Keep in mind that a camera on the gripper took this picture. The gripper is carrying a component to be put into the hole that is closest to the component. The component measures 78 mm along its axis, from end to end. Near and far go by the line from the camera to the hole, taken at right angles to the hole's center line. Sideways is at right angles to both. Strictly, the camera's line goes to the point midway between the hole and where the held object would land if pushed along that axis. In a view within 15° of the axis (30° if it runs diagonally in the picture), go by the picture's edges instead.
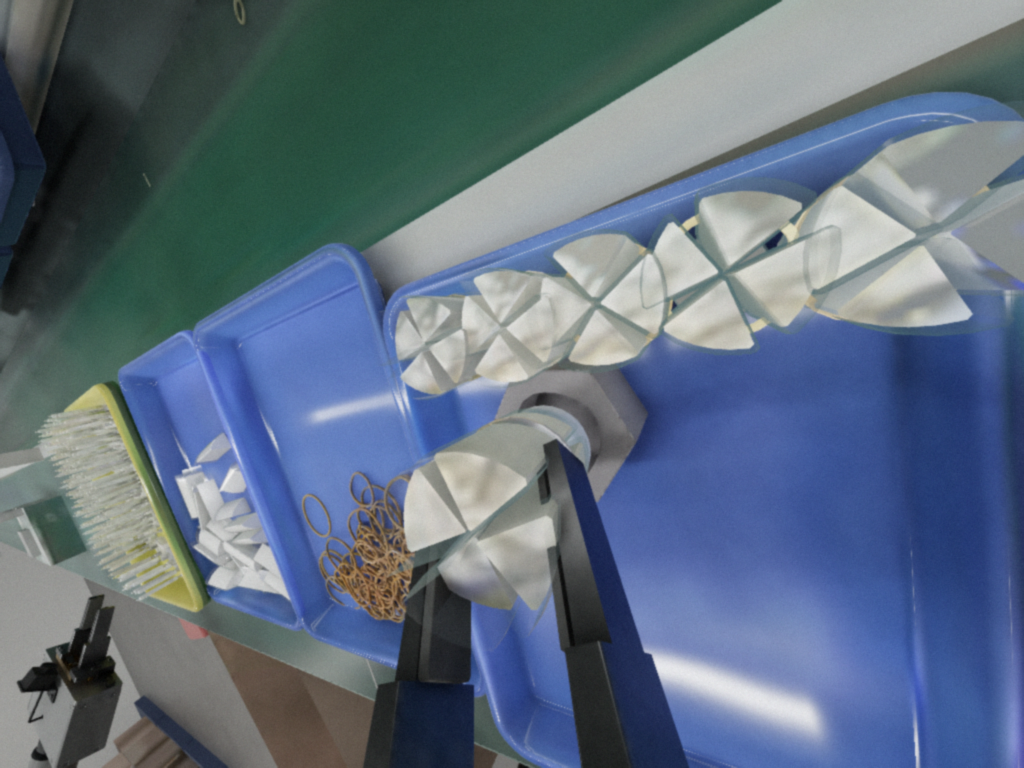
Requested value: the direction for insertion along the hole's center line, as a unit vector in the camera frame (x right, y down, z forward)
[0.46, -0.24, 0.85]
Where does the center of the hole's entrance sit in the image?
[555, 436]
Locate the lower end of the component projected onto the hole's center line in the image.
[539, 452]
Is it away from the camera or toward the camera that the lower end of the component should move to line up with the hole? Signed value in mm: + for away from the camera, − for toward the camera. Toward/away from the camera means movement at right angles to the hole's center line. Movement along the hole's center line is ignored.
+3.9
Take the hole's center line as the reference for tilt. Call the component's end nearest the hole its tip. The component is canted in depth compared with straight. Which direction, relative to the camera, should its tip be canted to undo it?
Toward the camera
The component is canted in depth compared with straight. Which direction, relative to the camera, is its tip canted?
Away from the camera
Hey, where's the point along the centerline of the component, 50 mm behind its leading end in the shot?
[502, 500]
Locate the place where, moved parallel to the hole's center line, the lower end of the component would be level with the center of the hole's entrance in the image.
[561, 432]
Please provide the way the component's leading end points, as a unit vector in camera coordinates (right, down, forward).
[0.34, -0.13, 0.93]
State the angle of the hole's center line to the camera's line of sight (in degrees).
31 degrees
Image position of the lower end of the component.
[546, 448]
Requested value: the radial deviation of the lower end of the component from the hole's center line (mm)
4.0 mm
